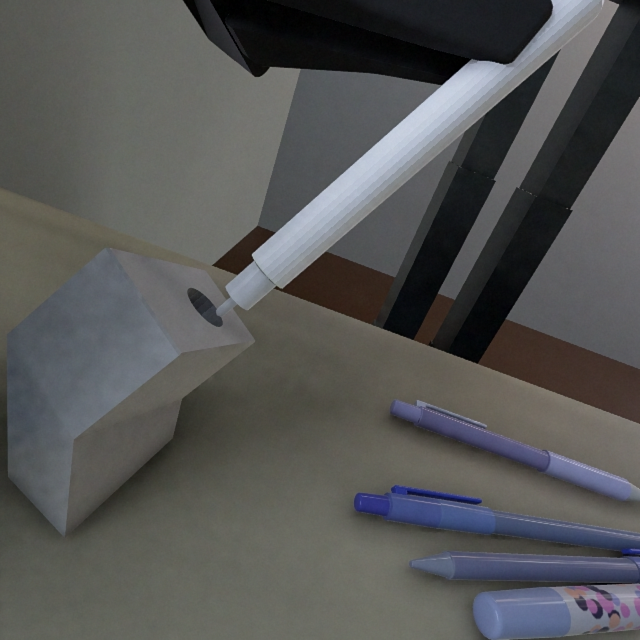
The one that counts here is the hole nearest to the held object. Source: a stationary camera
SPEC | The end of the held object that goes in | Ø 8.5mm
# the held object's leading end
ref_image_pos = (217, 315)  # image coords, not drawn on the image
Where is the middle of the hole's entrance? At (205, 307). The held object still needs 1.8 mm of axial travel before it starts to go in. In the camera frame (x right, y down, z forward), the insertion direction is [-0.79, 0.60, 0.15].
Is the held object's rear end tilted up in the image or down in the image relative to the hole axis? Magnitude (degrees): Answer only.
2° up
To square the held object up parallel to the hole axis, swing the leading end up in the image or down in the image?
Up
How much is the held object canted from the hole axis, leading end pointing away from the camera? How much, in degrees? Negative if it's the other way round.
-1
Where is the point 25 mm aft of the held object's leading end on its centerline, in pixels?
(287, 253)
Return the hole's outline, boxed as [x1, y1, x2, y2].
[187, 287, 222, 326]
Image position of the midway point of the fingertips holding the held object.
(522, 55)
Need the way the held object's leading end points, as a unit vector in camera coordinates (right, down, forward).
[-0.76, 0.63, 0.14]
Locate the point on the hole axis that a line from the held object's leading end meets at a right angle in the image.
(210, 303)
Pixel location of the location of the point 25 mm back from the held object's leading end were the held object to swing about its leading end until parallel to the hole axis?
(290, 256)
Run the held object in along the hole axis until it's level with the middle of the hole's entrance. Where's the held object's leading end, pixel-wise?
(212, 319)
